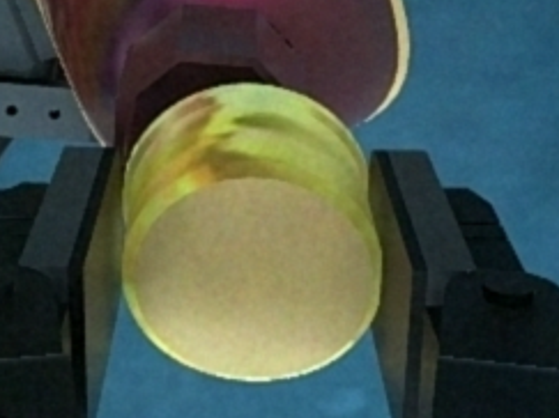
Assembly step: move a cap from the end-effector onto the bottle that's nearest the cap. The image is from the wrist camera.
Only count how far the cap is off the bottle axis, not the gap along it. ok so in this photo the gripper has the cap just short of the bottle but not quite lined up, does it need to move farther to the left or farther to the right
farther to the left
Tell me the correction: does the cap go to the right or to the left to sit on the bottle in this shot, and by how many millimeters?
To the left, 5.3 millimeters
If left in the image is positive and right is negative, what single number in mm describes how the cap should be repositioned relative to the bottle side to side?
+5.3 mm
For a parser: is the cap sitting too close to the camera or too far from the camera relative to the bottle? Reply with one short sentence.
It is too far from the camera.
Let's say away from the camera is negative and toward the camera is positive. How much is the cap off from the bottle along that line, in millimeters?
-6.0 mm
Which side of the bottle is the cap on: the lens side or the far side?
the far side
